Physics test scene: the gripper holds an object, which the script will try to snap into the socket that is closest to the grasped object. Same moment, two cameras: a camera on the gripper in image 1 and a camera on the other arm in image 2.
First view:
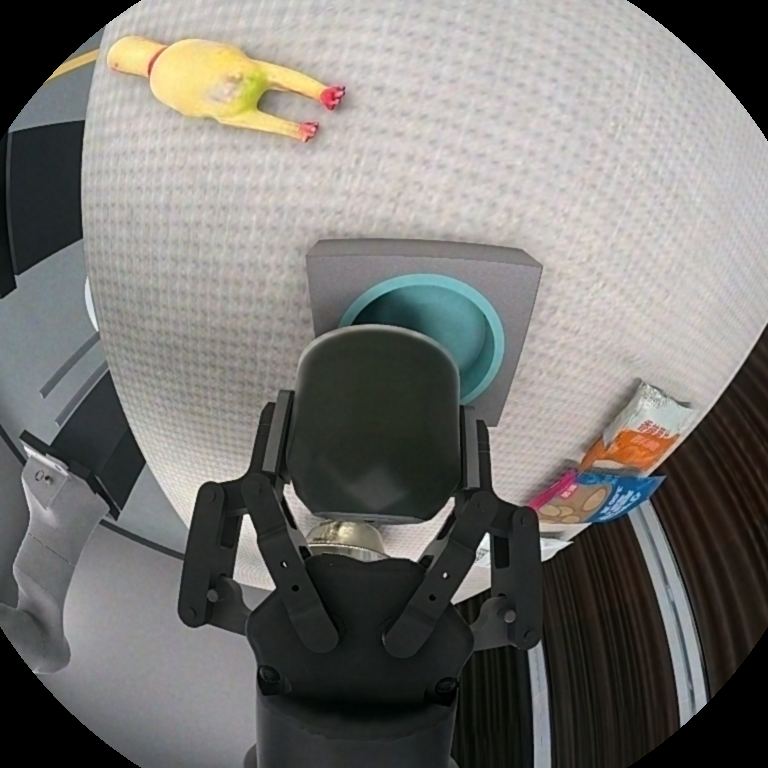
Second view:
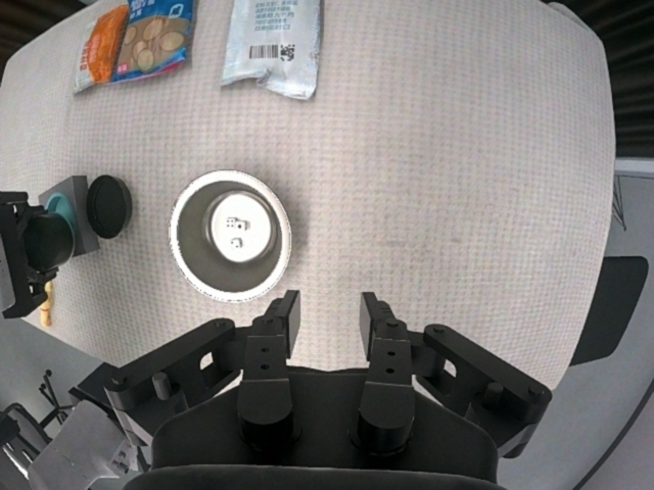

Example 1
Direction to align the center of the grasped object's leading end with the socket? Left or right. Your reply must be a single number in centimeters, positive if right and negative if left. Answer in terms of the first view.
2.11
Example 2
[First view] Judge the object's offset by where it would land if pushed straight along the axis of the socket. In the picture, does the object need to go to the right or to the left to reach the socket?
It needs to go to the right.
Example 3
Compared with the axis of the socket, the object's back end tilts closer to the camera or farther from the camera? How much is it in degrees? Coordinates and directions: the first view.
20° farther
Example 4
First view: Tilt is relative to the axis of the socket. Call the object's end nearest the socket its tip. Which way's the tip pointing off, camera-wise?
Toward the camera.
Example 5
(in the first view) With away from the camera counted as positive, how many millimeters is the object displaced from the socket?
1.0 mm
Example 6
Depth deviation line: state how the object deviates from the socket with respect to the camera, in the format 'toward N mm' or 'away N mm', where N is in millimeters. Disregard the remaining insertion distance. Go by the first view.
away 1.0 mm
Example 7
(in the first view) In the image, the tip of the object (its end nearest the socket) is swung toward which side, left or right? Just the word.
right
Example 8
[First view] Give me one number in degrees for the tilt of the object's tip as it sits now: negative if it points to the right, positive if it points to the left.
-2°
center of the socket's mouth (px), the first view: (420, 356)
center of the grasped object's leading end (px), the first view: (377, 377)
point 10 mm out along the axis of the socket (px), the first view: (421, 368)
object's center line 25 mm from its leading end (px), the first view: (375, 426)
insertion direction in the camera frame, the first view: [0.02, -0.64, 0.77]
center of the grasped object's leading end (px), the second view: (55, 239)
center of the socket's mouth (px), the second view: (58, 223)
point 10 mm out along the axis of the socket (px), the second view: (53, 224)
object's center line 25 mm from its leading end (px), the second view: (45, 242)
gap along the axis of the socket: 1.47 cm
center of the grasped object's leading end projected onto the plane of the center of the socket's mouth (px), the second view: (62, 237)
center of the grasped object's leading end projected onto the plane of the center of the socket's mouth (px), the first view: (378, 359)
